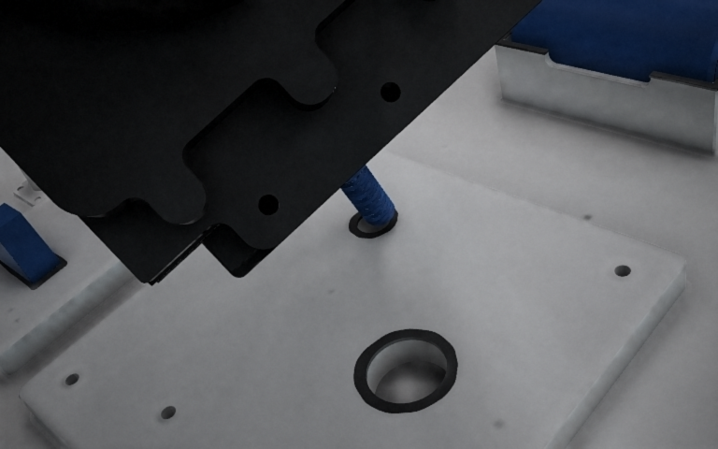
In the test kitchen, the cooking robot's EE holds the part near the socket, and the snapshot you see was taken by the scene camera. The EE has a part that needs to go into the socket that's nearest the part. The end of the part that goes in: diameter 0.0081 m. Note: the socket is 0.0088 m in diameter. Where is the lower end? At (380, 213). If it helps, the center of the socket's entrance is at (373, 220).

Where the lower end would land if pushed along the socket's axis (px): (383, 223)

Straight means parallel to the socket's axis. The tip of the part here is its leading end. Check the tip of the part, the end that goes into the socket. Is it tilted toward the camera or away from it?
Away from it

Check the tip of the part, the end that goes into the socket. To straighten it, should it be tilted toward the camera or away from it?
Toward the camera
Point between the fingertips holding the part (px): (326, 154)

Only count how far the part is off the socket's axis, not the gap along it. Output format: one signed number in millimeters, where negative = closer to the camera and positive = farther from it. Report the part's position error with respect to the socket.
-2.2

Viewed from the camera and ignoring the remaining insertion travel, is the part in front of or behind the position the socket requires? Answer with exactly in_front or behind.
in_front
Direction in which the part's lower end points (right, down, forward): [0.44, 0.55, 0.71]

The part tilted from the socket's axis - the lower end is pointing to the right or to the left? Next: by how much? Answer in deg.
14° right
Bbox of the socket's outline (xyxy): [356, 209, 390, 232]
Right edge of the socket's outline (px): (390, 215)
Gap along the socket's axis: 3.5 mm
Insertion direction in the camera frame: [0.24, 0.73, 0.64]
